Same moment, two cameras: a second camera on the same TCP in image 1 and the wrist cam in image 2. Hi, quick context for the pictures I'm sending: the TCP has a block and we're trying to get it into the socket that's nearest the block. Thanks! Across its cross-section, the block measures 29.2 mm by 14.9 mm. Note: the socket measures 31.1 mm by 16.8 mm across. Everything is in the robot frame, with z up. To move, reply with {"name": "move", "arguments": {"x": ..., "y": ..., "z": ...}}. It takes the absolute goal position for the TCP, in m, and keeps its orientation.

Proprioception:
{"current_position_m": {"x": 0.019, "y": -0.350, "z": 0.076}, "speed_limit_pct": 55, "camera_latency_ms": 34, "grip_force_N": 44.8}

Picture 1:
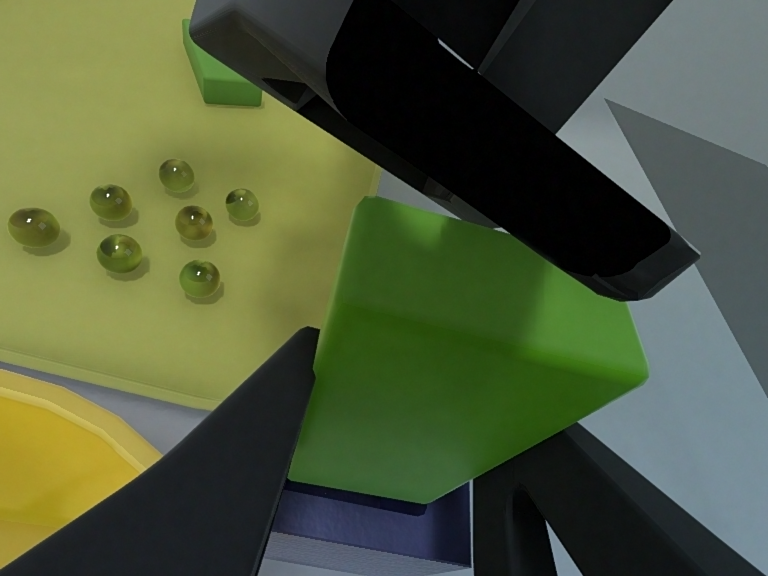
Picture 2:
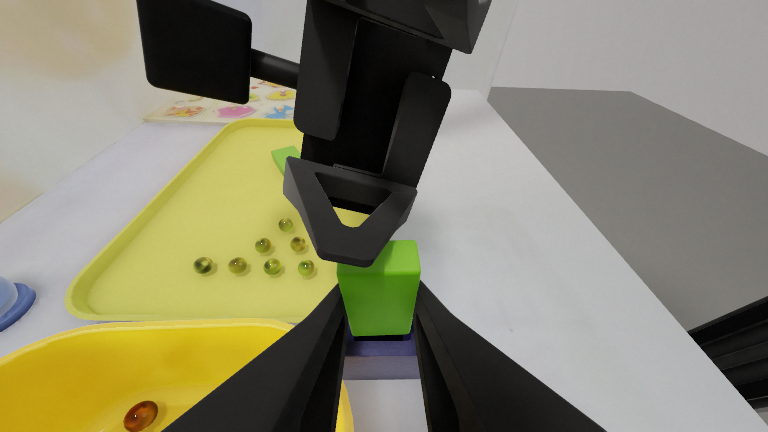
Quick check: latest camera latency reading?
34 ms
